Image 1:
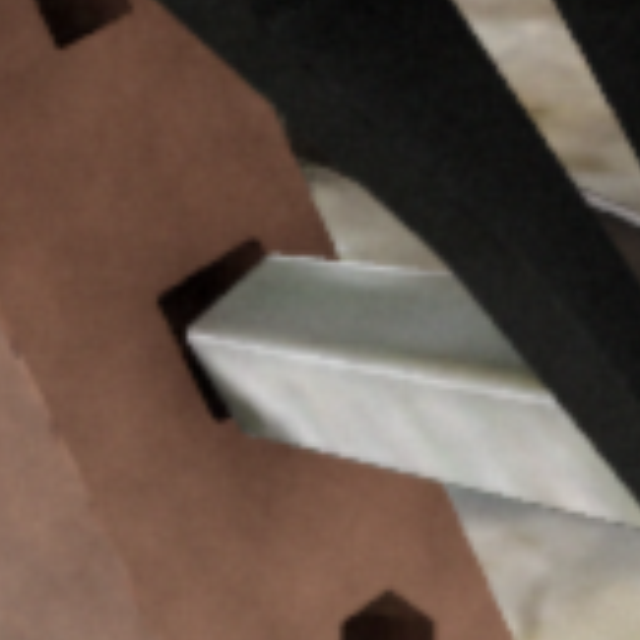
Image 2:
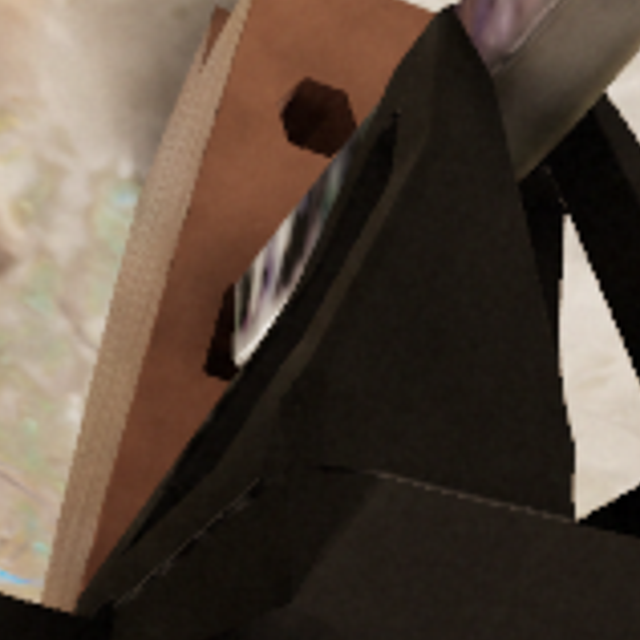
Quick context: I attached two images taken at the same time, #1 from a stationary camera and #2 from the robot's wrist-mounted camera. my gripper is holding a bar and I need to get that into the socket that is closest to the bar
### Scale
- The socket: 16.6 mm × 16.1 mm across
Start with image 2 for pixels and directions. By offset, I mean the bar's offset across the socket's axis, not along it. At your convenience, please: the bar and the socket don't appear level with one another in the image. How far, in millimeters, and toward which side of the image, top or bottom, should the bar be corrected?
Toward the bottom, 1.0 mm

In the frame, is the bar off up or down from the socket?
up

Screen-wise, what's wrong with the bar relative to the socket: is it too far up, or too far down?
It's too far up on the screen.

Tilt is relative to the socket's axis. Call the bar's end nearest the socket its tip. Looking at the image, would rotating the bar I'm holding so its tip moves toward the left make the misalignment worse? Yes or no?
Yes

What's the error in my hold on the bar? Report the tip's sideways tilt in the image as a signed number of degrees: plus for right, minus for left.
-4°

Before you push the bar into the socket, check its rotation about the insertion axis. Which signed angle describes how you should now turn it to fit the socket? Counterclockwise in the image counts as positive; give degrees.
-11°

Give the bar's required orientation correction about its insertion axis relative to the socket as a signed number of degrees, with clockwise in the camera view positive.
11°

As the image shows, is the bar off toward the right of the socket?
Yes

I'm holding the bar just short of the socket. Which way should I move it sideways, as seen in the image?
Left.

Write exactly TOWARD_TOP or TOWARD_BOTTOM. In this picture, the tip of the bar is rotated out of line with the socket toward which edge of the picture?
TOWARD_BOTTOM

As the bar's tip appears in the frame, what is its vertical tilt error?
Tip tilted down

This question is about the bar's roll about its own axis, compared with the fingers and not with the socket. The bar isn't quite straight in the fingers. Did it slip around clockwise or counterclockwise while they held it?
It slipped around counterclockwise, 10 degrees.

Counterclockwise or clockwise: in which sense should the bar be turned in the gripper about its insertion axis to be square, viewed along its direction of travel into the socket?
Clockwise

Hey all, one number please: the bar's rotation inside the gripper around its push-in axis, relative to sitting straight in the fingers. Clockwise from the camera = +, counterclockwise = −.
-10°
